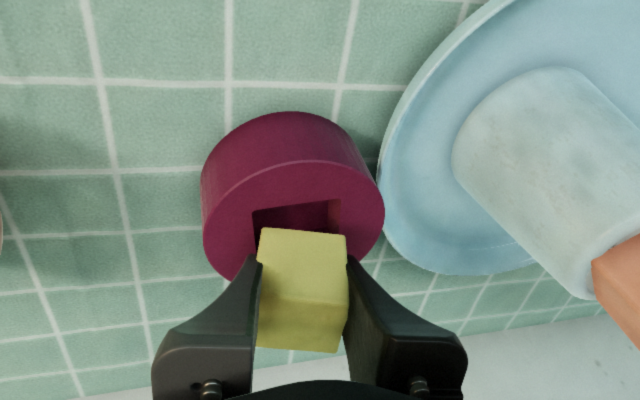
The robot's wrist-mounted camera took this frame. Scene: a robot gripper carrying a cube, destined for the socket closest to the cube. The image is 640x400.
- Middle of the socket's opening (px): (297, 235)
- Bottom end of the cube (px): (300, 259)
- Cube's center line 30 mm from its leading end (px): (296, 319)
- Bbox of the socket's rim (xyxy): [251, 197, 341, 269]
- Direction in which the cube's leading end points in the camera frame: [0.02, -0.65, 0.76]
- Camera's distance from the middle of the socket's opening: 19.3 cm
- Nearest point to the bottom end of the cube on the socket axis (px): (301, 248)

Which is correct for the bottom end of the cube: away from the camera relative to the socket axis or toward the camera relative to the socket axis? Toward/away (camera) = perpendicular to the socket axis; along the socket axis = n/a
Away

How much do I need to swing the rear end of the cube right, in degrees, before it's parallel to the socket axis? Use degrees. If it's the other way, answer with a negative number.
14

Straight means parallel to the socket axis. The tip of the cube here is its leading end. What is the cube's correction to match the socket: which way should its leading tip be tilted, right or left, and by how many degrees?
Left, 14 degrees

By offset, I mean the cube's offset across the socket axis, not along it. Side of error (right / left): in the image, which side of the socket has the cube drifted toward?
Left

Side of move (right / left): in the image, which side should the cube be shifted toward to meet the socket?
Right

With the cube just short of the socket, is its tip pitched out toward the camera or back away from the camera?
Back away from the camera

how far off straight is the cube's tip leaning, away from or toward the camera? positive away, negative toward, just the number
+4°

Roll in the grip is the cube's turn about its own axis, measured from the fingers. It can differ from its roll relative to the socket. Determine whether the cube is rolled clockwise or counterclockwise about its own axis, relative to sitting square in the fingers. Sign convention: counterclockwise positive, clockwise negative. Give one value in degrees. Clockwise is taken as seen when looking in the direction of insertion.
1

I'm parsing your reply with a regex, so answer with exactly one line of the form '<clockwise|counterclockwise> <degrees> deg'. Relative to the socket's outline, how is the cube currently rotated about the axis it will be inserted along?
clockwise 5 deg

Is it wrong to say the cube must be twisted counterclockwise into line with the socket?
No
